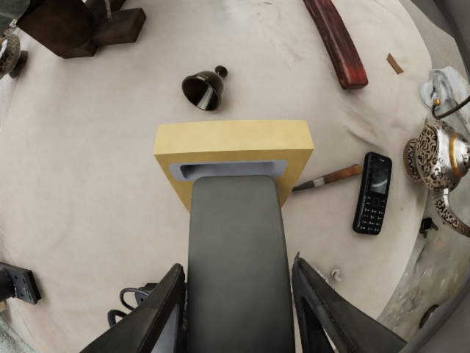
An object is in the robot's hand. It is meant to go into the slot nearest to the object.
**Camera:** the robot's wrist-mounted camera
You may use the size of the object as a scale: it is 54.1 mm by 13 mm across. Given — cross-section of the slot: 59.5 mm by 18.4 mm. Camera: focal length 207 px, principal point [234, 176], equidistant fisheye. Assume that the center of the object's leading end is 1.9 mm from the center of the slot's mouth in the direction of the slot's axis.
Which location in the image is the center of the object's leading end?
[234, 179]

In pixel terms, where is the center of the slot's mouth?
[227, 171]

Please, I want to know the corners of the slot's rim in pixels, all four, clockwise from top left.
[178, 165], [276, 161], [272, 176], [184, 179]

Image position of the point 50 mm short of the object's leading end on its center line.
[237, 255]

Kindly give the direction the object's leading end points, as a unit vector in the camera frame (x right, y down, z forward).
[-0.04, -0.83, 0.55]

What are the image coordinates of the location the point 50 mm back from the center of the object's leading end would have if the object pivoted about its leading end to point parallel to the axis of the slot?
[237, 256]

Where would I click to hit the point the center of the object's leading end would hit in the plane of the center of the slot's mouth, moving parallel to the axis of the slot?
[234, 176]

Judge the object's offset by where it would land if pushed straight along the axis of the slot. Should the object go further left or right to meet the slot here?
left

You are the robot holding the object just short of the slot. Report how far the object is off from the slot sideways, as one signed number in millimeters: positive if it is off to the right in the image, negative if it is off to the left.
+4.0 mm

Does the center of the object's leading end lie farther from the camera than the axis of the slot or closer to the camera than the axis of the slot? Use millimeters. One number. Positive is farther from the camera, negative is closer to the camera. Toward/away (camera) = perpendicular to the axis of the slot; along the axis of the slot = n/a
7.6

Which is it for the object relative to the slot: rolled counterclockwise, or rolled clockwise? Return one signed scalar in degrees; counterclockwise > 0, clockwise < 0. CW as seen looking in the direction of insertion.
-1

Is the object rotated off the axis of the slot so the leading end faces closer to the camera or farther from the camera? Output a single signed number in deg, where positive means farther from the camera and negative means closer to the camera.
5

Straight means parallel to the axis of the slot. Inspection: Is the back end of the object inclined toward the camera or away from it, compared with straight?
The back end is inclined 5° toward the camera.

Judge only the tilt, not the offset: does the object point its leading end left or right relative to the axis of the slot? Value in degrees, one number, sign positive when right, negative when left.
0
